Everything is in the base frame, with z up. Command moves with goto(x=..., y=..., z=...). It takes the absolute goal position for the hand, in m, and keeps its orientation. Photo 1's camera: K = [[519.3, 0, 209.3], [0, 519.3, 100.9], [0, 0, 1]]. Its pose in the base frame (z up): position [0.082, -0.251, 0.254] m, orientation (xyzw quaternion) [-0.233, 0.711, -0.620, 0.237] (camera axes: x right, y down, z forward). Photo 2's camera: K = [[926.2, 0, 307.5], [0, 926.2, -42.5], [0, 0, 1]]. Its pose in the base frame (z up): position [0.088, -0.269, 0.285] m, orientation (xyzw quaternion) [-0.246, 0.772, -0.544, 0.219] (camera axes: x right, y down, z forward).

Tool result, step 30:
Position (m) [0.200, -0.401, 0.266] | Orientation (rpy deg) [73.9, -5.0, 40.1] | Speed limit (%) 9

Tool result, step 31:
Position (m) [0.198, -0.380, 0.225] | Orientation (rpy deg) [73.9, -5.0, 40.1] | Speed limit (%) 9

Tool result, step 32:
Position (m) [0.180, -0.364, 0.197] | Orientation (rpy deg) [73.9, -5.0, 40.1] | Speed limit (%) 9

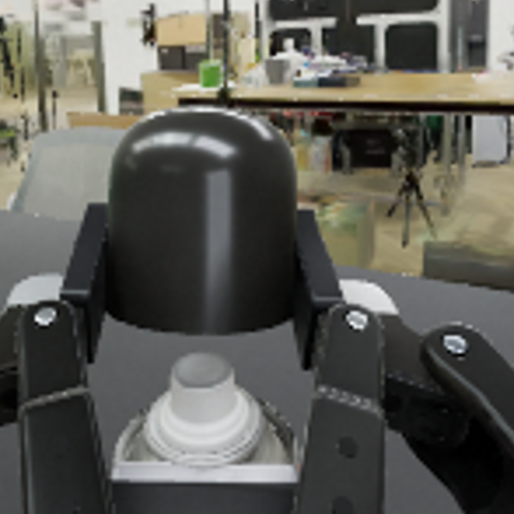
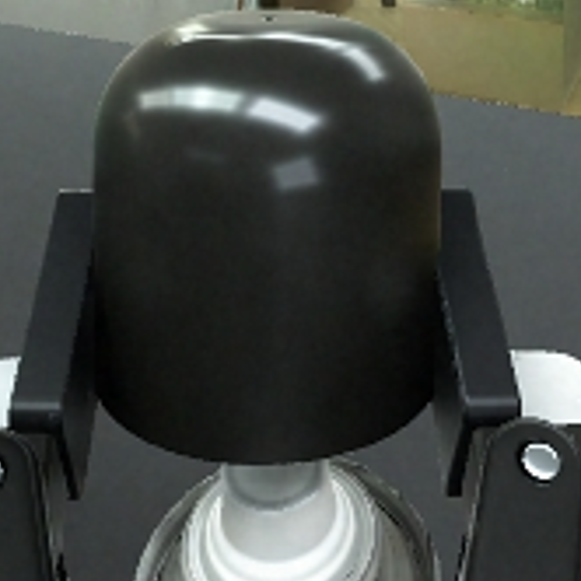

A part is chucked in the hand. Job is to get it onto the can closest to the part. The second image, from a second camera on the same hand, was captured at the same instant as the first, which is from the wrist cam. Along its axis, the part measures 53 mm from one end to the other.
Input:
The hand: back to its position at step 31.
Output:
goto(x=0.198, y=-0.380, z=0.225)
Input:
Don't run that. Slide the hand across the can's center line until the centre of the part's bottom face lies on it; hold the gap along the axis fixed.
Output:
goto(x=0.177, y=-0.360, z=0.197)
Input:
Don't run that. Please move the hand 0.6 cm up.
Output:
goto(x=0.180, y=-0.364, z=0.203)
